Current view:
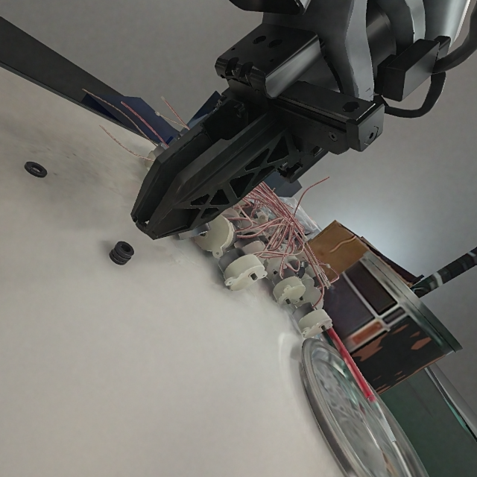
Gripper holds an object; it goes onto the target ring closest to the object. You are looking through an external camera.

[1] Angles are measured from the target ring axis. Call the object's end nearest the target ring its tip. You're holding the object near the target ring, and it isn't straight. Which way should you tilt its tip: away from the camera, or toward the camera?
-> away
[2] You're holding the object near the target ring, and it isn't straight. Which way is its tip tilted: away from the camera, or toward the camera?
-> toward
